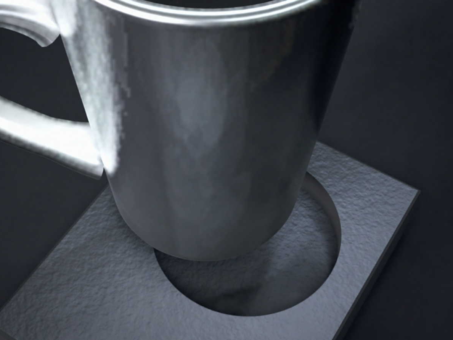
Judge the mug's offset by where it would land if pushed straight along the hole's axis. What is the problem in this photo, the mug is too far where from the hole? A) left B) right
A

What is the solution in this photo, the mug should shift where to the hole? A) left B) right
B

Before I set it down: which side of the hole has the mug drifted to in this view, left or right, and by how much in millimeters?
Left, 15.3 millimeters

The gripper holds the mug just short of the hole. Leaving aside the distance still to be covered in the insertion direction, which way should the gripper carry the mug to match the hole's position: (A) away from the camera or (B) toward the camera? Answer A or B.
B
